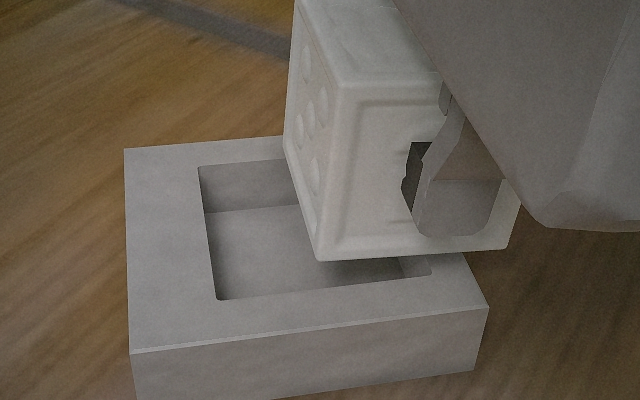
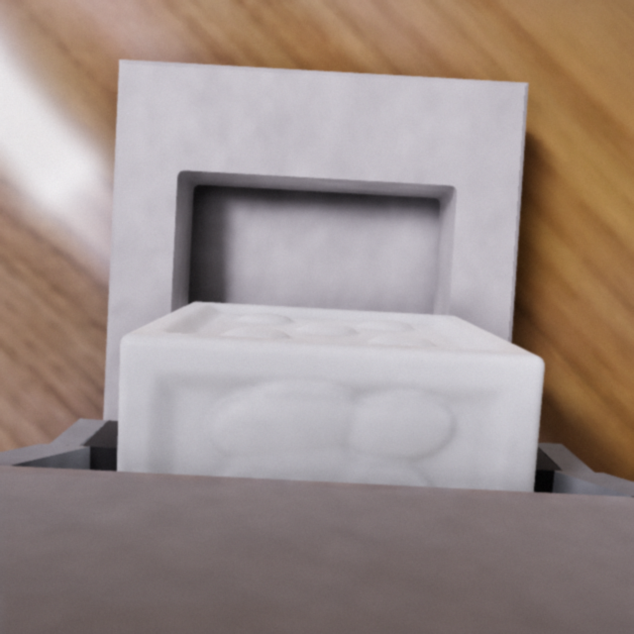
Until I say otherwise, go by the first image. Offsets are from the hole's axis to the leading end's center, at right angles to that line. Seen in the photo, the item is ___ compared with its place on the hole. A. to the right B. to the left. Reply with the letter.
A
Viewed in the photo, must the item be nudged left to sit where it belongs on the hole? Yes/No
Yes
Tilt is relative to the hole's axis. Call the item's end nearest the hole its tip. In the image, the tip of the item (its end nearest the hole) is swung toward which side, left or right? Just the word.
left
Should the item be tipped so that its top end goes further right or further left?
left
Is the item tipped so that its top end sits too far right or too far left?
right
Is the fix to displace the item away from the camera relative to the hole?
No
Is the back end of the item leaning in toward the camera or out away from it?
away
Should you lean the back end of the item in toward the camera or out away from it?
toward
